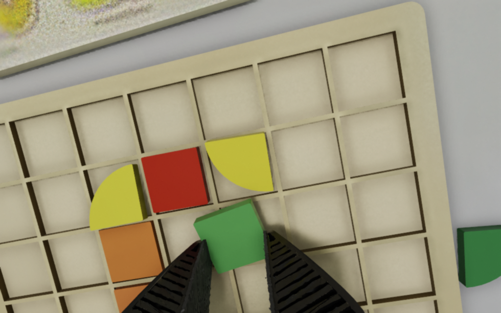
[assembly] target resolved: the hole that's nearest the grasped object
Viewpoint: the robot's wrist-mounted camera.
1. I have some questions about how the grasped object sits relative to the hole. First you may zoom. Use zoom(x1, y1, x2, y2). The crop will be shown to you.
zoom(150, 140, 320, 310)
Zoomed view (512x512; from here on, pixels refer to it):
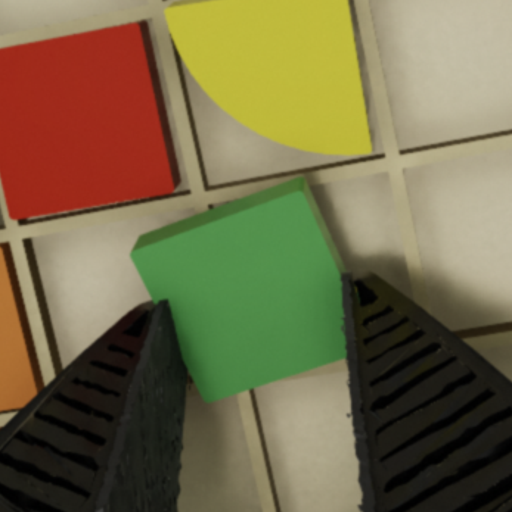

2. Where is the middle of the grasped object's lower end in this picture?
[255, 283]

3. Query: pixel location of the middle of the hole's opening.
[315, 274]

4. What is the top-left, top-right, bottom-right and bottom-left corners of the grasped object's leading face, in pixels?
[136, 236], [303, 175], [372, 329], [210, 383]

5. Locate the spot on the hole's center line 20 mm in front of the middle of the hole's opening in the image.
[305, 331]

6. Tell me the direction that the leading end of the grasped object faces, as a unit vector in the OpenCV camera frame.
[0.06, -0.26, 0.96]

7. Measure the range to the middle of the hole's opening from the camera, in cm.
13.7 cm

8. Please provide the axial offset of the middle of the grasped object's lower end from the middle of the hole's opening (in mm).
6.3

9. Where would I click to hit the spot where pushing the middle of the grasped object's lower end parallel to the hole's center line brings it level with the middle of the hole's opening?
[261, 267]

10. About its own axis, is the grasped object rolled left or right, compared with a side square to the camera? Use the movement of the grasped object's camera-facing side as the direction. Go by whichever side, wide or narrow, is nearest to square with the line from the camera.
left

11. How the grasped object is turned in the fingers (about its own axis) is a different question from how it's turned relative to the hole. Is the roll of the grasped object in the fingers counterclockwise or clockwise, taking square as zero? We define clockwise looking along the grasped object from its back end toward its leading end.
counterclockwise

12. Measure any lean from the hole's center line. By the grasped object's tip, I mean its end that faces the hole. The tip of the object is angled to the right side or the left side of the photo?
It is angled to the left side.

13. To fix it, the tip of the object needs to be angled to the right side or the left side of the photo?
It needs to be angled to the right side.

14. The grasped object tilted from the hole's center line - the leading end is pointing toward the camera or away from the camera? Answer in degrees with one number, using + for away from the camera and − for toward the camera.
-8

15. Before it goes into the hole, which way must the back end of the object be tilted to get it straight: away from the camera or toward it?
The back end must be tilted 8° toward the camera.

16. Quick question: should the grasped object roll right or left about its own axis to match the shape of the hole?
right

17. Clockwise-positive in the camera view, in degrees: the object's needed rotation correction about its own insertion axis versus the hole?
10°

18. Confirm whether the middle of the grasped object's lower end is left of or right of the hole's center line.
left

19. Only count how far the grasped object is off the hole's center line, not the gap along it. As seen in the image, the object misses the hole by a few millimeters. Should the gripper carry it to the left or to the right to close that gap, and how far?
To the right, 8.3 mm
